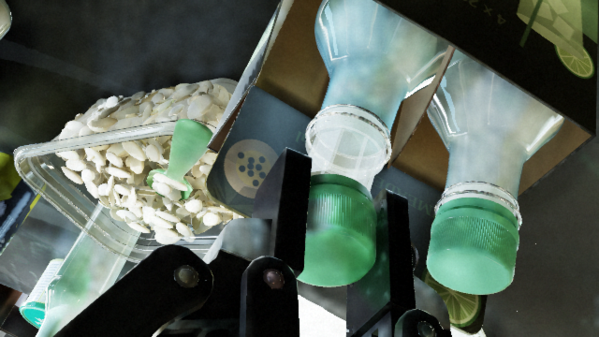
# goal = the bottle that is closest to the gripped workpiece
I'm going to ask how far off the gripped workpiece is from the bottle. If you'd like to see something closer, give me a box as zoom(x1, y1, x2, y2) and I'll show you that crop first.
zoom(250, 100, 420, 270)
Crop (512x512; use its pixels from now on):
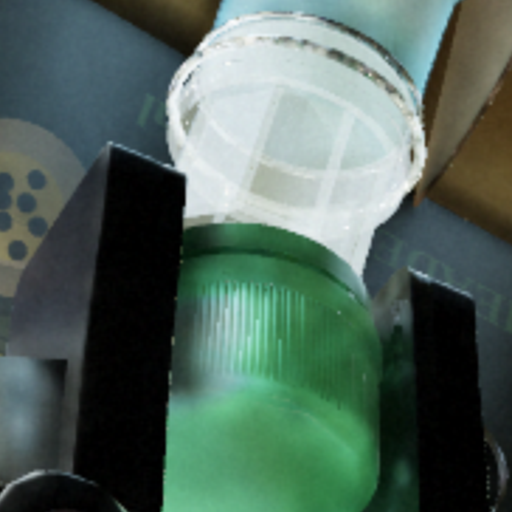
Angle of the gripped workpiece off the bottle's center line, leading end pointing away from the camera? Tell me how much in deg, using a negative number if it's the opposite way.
10
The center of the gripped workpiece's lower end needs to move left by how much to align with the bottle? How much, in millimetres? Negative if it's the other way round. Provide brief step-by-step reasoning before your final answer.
Leading end at (237, 317), bottle at (247, 272)
Gap along the axis ≈ 5.5 mm
Pushed straight on, it lands at (253, 270)
Its miss has a component of 4.5 px right
Scale that way ≈ 10.71 px/mm
Offset = 4.5 / 10.71 = 0.4 mm
Answer: 0.4
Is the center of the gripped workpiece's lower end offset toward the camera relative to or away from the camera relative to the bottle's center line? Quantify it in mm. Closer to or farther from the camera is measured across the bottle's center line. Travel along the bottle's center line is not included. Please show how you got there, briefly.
Leading end at (237, 317), bottle at (247, 272)
Gap along the axis ≈ 5.5 mm
Pushed straight on, it lands at (253, 270)
Its miss has a component of 3.6 px toward the camera
Scale that way ≈ 6.19 px/mm
Offset = 3.6 / 6.19 = 0.6 mm
Answer: toward, 0.6 mm
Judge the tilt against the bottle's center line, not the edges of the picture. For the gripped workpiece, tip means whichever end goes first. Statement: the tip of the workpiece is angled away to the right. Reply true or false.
false
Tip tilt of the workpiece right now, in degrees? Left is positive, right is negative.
+12°
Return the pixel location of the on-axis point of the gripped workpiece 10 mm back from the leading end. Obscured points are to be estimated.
(234, 401)
